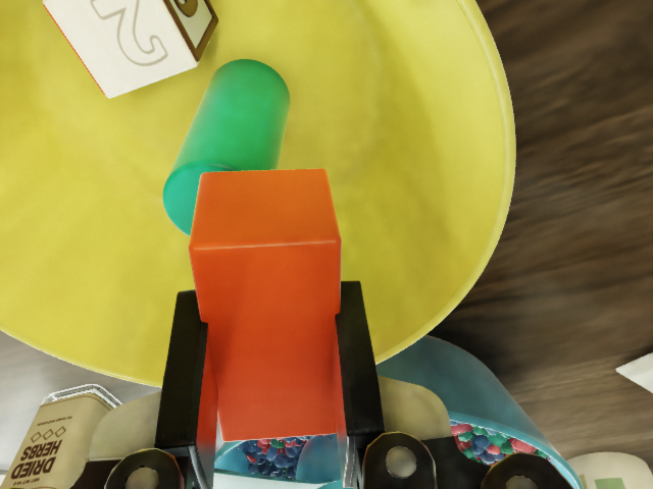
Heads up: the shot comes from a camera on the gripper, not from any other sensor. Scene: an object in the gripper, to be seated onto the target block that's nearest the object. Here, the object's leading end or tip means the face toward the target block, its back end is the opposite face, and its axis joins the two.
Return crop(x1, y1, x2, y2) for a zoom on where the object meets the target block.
crop(70, 100, 440, 470)
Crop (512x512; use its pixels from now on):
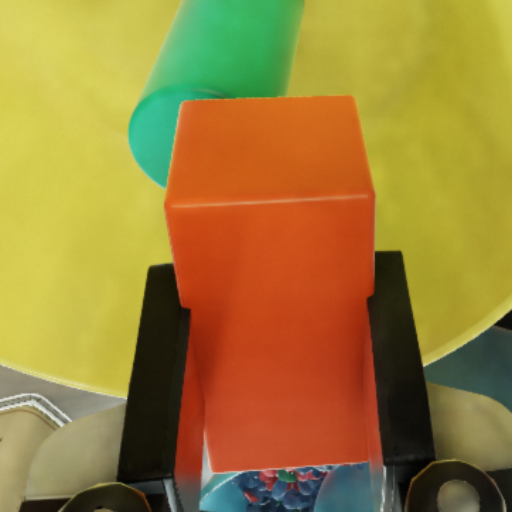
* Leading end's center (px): (278, 237)
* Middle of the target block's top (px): (200, 149)
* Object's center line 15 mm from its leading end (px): (279, 291)
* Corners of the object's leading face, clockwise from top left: (179, 97), (355, 90), (355, 345), (216, 354)
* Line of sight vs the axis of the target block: 41°
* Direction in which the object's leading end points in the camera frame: [-0.09, -0.58, 0.81]
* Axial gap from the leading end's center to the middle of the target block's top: 13.0 mm
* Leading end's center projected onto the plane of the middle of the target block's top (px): (286, 191)
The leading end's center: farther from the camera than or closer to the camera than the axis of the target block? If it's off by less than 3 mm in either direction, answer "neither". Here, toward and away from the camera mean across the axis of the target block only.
Farther
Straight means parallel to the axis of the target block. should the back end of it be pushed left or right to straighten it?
left
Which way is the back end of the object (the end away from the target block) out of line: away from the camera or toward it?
Toward it
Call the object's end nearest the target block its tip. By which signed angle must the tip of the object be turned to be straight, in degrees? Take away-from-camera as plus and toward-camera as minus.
-8°
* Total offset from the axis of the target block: 18.7 mm
